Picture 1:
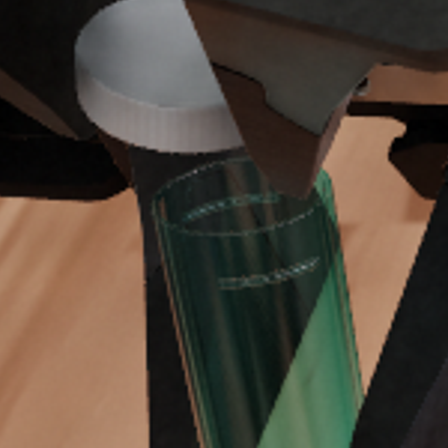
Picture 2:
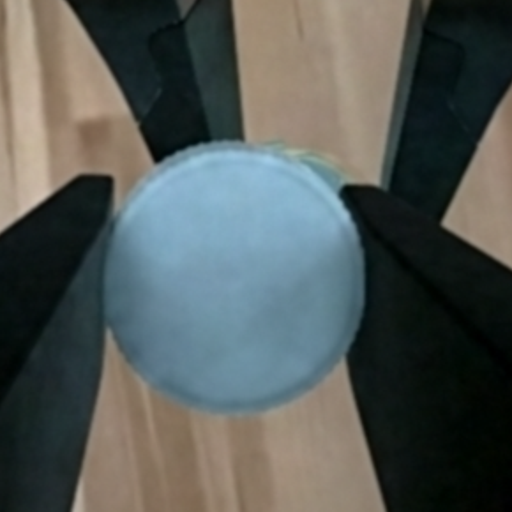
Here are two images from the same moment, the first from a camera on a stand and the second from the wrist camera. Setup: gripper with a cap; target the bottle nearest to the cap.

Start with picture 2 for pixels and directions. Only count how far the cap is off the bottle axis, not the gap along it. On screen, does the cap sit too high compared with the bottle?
No

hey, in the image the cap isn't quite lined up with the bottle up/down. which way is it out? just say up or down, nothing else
down

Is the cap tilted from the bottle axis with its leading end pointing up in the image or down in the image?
Up

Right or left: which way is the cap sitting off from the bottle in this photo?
left

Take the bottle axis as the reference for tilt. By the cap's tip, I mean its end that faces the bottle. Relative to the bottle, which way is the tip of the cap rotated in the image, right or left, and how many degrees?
Left, 12.0 degrees

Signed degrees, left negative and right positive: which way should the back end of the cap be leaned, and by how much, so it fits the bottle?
-12.0°
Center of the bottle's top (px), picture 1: (241, 192)
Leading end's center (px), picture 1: (187, 91)
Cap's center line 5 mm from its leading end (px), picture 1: (187, 57)
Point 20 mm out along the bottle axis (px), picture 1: (216, 44)
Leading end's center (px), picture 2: (230, 266)
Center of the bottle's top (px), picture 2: (283, 245)
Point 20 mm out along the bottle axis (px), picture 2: (266, 263)
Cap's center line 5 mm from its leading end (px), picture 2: (233, 279)
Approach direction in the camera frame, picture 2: [0.18, 0.15, 0.97]
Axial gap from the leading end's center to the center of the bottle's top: 14.1 mm
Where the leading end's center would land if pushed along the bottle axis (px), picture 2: (246, 253)
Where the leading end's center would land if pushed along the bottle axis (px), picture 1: (205, 194)

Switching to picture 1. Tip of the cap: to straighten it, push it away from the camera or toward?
Toward
